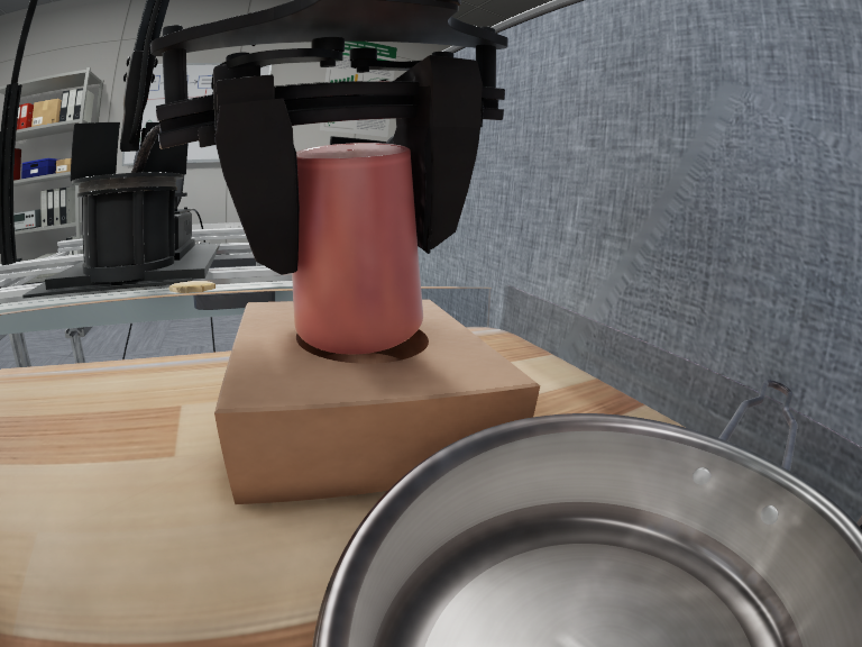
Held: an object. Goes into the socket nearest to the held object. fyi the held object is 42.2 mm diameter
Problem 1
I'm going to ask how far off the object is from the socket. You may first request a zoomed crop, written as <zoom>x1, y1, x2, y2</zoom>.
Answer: <zoom>180, 60, 540, 420</zoom>
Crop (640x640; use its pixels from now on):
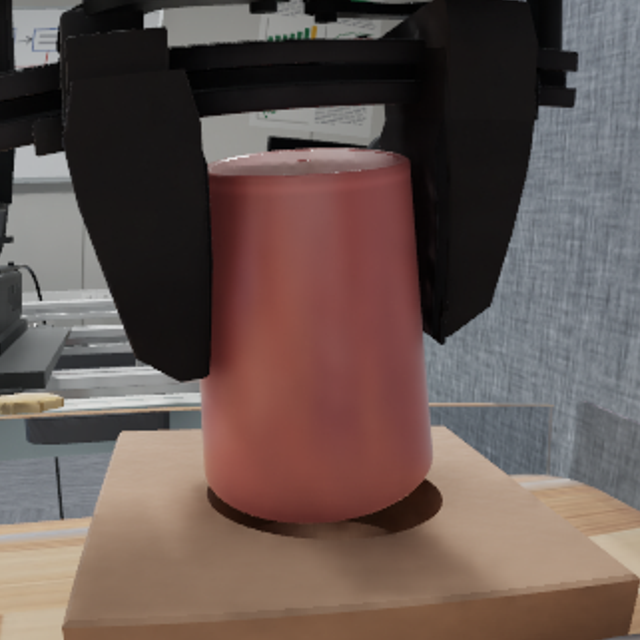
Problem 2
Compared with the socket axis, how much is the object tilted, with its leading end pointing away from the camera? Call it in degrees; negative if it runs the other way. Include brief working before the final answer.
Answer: If it were straight, the object would be seen about 73° from end-on
It's seen about 58° from end-on
Its top leans 73 - 58 = 15° towards the camera, so its leading end points away from the camera
Answer: 15
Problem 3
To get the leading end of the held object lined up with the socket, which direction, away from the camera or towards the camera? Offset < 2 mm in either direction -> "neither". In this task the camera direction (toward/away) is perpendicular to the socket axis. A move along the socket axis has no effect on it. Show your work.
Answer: Leading end at (318, 454), socket at (324, 490)
Gap along the axis ≈ 5.8 mm
Pushed straight in, it lands at (317, 484)
Its miss has a component of 6.5 px away from the camera
Scale that way ≈ 1.87 px/mm
Offset = 6.5 / 1.87 = 3.5 mm
Answer: towards
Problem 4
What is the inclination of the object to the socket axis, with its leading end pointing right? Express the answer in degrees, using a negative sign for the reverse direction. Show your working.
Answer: Leading end at (318, 454)
50 mm back along its center line: (304, 178)
If it were straight, that would be at (334, 176)
The difference has a component of 28.0 px left
At about 6.13 px/mm, that's 28.0 / 6.13 = 4.6 mm
Its top leans asin(4.6 / 50) = 5° that way, so its leading end points right
Answer: 5
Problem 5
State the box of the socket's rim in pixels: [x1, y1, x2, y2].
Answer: [206, 455, 442, 539]
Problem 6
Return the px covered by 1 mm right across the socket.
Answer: 5.5
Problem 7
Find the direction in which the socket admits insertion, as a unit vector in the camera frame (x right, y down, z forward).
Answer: [-0.09, 0.95, 0.31]
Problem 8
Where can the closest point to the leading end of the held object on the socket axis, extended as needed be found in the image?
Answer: (325, 460)
